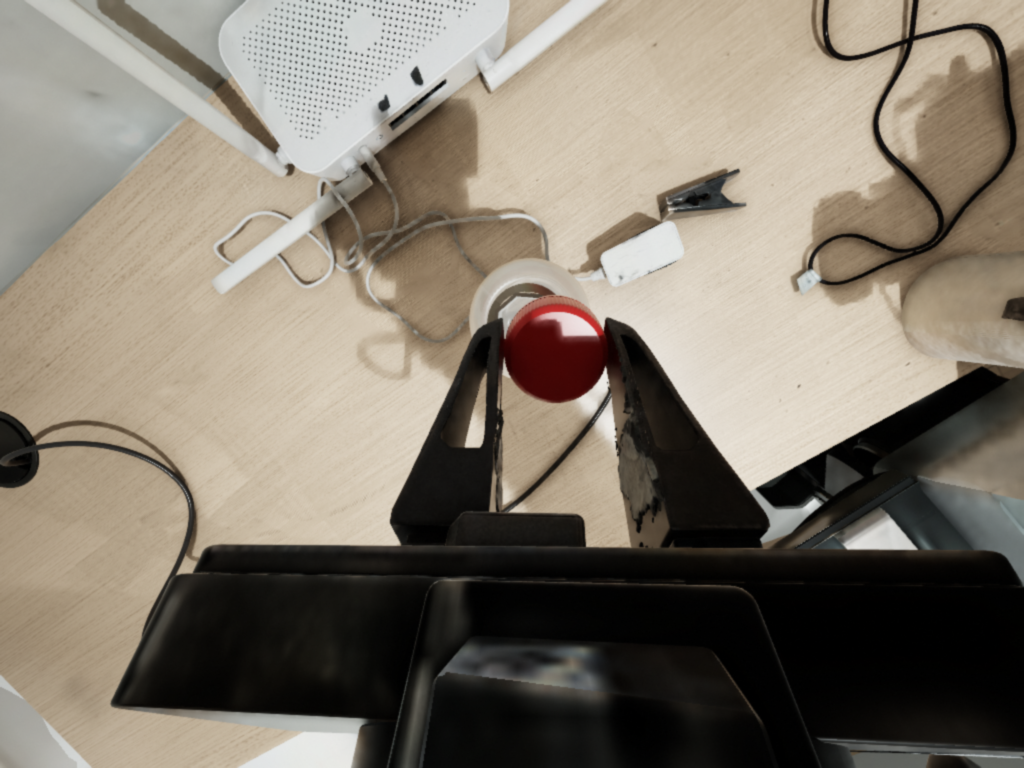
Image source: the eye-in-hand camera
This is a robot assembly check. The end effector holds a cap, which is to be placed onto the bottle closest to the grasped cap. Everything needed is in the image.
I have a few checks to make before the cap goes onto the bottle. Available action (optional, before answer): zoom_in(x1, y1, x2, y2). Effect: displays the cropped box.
zoom_in(450, 240, 680, 470)
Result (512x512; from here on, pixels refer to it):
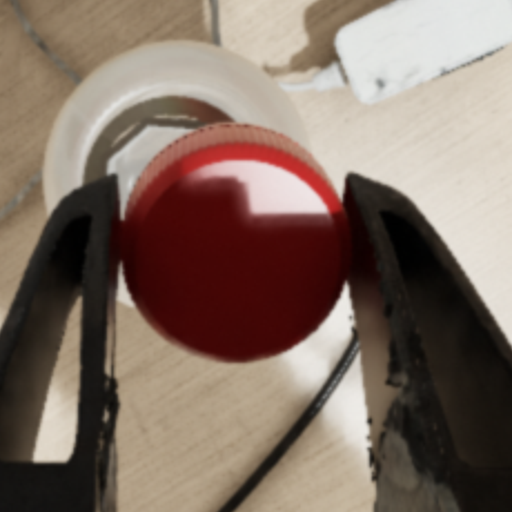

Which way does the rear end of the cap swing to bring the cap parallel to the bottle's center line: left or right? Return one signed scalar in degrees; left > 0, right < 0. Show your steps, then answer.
Leading end at [230, 229]
10 mm back along its center line: [234, 247]
If it were straight, that would be at [233, 236]
The difference has a component of 1.1 px right
At about 7.48 px/mm, that's 1.1 / 7.48 = 0.1 mm
Its rear end leans asin(0.1 / 10) = 1° that way, so its leading end points left
Answer: 1

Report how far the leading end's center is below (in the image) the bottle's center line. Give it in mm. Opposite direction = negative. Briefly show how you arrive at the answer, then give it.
Leading end at [230, 229], bottle at [169, 192]
Gap along the axis ≈ 18.7 mm
Pushed straight on, it lands at [226, 219]
Its miss has a component of 26.7 px down in the image
Scale that way ≈ 6.05 px/mm
Offset = 26.7 / 6.05 = 4.4 mm
Answer: 4.4

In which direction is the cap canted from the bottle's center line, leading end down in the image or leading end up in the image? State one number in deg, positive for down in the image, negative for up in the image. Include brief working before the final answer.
Leading end at [230, 229]
10 mm back along its center line: [234, 247]
If it were straight, that would be at [233, 236]
The difference has a component of 12.0 px down in the image
At about 7.43 px/mm, that's 12.0 / 7.43 = 1.6 mm
Its rear end leans asin(1.6 / 10) = 9° that way, so its leading end points up in the image
Answer: -9
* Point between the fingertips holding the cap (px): [232, 207]
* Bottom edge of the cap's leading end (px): [227, 328]
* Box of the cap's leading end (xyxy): [124, 121, 337, 328]
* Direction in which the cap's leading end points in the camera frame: [0.05, -0.35, 0.94]
